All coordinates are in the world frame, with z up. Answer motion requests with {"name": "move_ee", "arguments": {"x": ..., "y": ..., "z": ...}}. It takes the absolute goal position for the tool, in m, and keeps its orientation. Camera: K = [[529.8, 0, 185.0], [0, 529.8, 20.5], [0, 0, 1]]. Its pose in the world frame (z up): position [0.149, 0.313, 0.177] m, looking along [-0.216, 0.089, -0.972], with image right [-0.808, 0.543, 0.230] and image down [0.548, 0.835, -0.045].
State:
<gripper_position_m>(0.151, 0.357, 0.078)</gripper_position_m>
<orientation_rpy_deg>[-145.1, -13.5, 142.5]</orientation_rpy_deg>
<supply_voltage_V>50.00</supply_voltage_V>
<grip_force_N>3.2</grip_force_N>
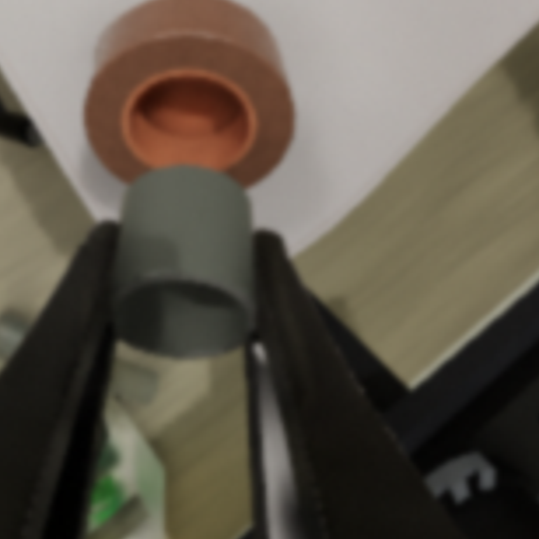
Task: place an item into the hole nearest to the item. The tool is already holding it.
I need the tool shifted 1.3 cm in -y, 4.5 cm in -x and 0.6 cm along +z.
{"name": "move_ee", "arguments": {"x": 0.106, "y": 0.344, "z": 0.084}}
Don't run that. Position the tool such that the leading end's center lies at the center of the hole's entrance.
{"name": "move_ee", "arguments": {"x": 0.139, "y": 0.349, "z": 0.056}}
